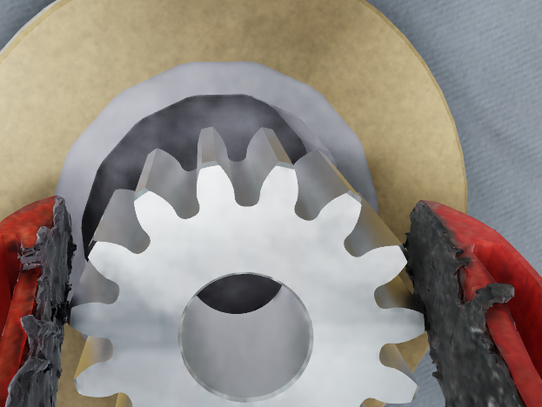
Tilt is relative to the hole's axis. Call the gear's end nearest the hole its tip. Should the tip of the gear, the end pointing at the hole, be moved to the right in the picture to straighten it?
No
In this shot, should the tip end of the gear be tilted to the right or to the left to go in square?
It should be tilted to the left.
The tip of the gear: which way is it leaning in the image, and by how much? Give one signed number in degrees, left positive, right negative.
-13.0°
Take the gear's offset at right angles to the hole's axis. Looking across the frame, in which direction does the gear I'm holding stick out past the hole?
To the right.
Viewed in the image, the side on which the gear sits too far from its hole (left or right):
Right
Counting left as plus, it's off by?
-1.1 mm
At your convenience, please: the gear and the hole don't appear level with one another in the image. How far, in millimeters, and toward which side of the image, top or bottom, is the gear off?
Toward the bottom, 3.8 mm
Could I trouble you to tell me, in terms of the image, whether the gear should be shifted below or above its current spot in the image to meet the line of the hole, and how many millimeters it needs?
Above, 3.8 mm
